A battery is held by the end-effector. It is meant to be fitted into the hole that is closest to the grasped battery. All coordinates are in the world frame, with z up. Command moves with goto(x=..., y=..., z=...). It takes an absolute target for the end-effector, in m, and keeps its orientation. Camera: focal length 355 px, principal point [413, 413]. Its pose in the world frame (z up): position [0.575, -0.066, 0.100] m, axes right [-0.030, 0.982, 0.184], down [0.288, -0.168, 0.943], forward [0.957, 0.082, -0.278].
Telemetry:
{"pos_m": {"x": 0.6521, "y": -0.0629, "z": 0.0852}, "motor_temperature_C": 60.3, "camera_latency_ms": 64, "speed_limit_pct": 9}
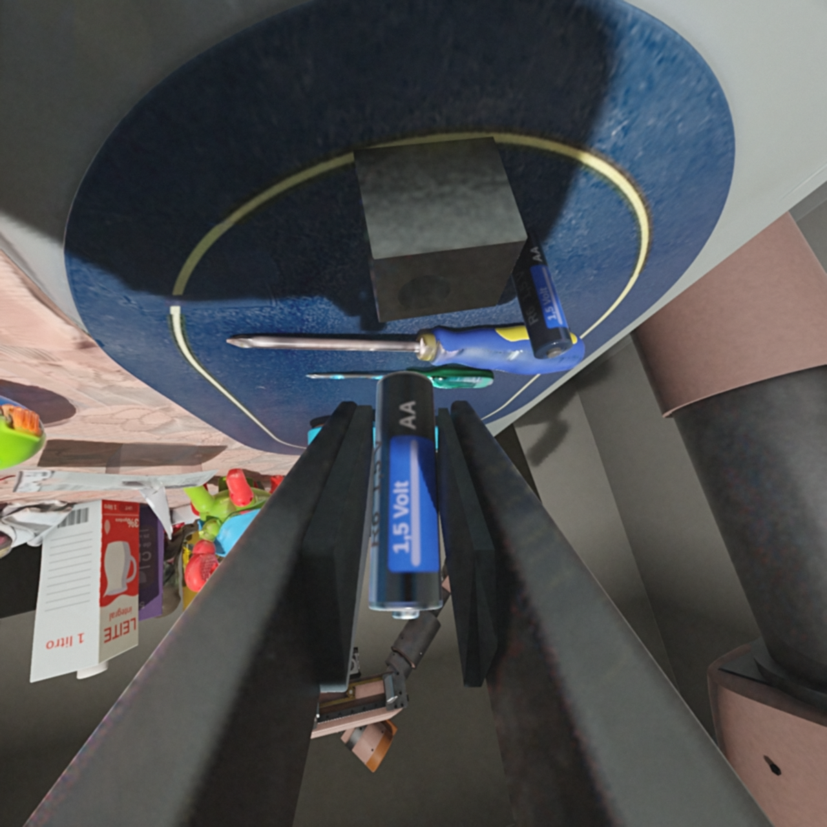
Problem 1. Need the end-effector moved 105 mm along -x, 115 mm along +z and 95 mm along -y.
goto(x=0.5471, y=-0.1579, z=0.2002)
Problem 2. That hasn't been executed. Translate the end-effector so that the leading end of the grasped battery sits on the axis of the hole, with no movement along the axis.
goto(x=0.6588, y=-0.0517, z=0.0852)
